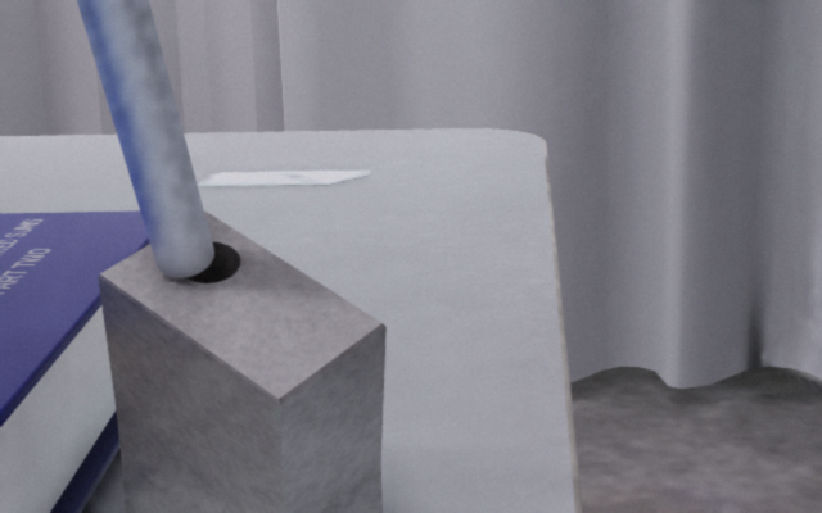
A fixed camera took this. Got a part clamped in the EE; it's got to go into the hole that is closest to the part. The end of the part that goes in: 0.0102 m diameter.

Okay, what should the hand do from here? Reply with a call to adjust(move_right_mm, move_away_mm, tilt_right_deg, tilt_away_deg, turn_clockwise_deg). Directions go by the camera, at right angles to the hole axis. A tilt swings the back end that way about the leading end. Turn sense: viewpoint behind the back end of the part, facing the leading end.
adjust(3.8, 0.5, 8, 0, 0)
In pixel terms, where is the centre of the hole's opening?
(208, 262)
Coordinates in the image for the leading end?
(186, 260)
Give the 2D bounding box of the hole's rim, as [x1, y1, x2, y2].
[176, 242, 240, 283]
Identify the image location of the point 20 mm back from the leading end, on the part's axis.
(160, 170)
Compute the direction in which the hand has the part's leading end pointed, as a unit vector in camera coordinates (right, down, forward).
[0.11, 0.74, 0.66]
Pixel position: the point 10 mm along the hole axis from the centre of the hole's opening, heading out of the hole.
(205, 217)
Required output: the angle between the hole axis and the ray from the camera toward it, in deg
50
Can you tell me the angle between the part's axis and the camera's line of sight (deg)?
50
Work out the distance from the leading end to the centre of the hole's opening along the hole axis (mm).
1.2
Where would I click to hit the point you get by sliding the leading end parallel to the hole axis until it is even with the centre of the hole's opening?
(186, 265)
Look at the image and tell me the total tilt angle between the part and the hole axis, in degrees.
8
